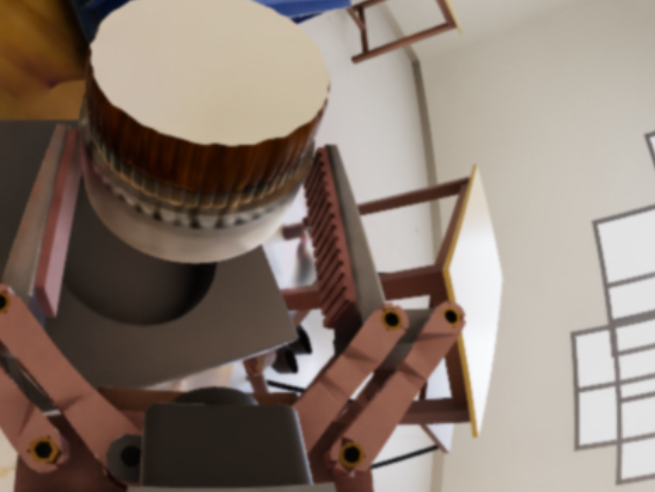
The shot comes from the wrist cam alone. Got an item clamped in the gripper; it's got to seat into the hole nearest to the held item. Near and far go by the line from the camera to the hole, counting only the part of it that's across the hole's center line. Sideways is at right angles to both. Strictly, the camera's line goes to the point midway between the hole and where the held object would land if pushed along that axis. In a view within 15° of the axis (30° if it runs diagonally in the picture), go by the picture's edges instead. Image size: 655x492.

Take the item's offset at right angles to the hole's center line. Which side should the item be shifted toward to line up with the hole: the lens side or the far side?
the lens side
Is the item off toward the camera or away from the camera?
away from the camera
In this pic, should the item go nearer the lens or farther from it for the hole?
Nearer
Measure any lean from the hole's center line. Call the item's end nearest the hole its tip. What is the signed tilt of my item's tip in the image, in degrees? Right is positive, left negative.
18°
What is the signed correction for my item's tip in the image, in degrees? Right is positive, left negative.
-18°
